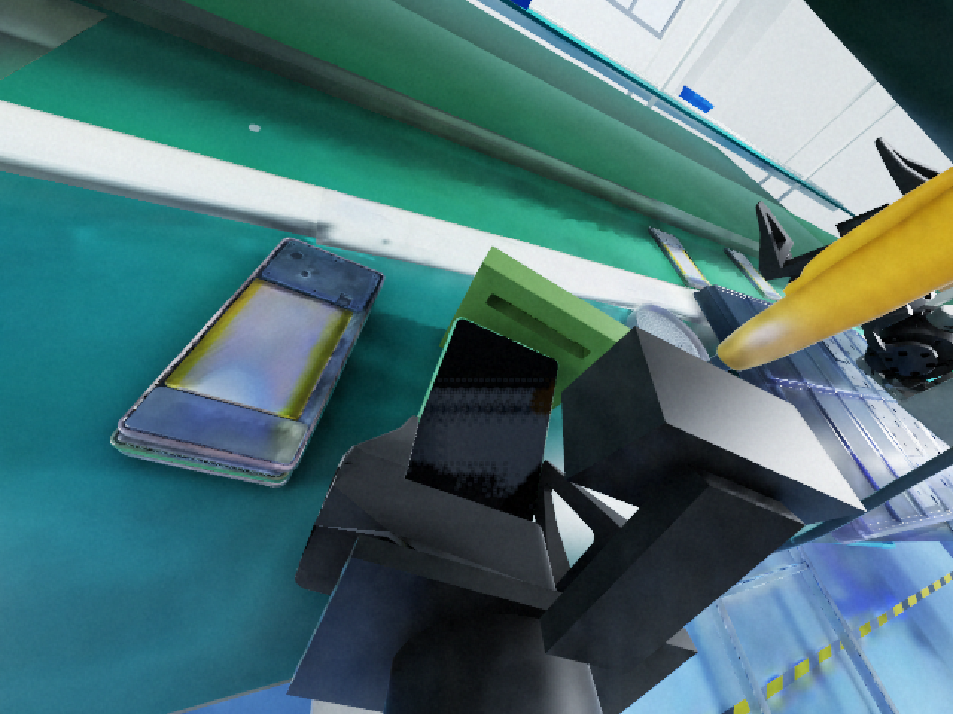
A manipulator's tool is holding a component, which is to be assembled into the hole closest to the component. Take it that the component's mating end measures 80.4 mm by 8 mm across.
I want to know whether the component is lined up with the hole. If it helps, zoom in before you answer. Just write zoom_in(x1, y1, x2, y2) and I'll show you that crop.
zoom_in(270, 240, 610, 580)
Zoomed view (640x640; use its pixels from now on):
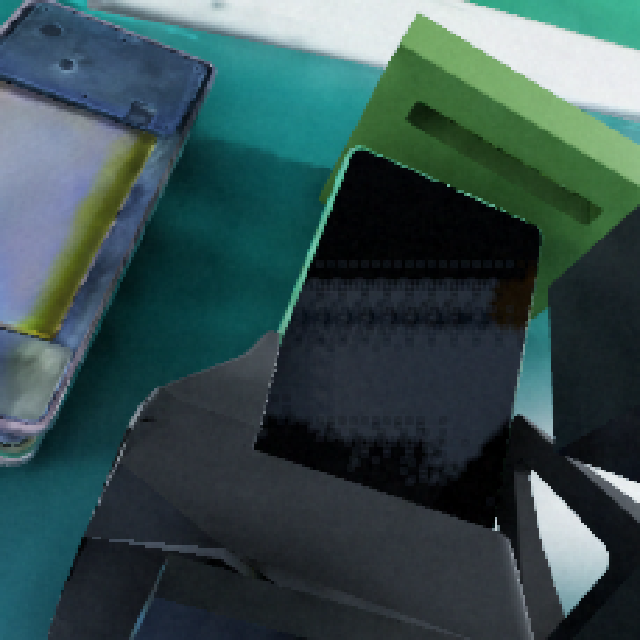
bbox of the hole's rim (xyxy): [404, 99, 605, 226]
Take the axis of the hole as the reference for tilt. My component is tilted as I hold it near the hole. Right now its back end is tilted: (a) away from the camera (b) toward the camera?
a
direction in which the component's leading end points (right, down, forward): [0.27, -0.85, 0.46]
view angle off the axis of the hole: 40°
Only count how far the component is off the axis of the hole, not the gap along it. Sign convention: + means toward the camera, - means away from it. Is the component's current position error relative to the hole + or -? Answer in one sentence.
The error is -.
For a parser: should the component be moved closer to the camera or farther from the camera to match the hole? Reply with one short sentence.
It should be moved closer to the camera.
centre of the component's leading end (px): [448, 189]
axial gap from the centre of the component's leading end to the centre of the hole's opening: 1.92 cm
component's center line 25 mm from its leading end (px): [432, 247]
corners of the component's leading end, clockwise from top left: [357, 142], [542, 225], [531, 232], [351, 152]
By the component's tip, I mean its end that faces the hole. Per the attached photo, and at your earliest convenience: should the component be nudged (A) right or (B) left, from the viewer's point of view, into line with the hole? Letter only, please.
A
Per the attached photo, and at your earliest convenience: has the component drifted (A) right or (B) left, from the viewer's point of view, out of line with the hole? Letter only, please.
B
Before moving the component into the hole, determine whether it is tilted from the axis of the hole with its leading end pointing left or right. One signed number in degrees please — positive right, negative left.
-4
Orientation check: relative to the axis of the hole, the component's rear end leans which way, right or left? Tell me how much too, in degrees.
4° right
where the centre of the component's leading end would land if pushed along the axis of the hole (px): [460, 157]
